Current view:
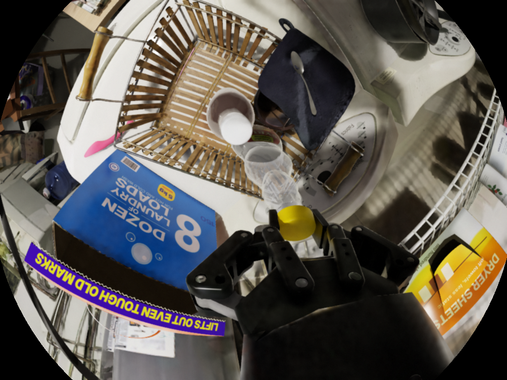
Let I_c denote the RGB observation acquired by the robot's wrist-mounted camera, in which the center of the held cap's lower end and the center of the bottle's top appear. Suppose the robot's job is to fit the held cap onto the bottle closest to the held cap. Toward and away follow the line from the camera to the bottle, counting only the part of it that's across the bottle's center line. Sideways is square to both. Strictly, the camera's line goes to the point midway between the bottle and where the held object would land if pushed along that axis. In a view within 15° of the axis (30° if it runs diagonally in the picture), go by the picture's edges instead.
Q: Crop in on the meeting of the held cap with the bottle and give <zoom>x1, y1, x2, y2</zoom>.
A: <zoom>240, 170, 340, 270</zoom>
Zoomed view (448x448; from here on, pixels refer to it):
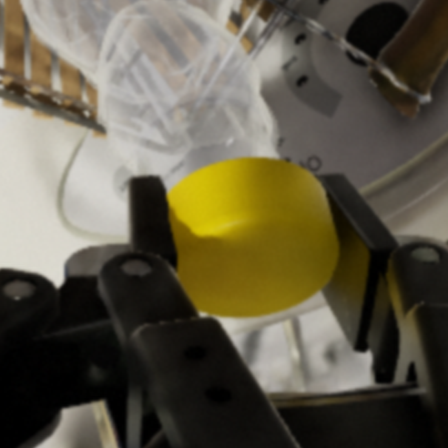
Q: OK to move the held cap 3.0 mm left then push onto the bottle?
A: No. Tilt the held cap's rear end 13 degrees right and 2 degrees towards the camera, pivoting on its leading end. Then make that move, and push it straight on.
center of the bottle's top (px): (215, 190)
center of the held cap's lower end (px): (242, 213)
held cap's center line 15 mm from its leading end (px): (253, 273)
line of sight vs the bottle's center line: 46 degrees
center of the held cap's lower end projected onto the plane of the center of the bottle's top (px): (228, 185)
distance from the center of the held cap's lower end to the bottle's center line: 3.0 mm
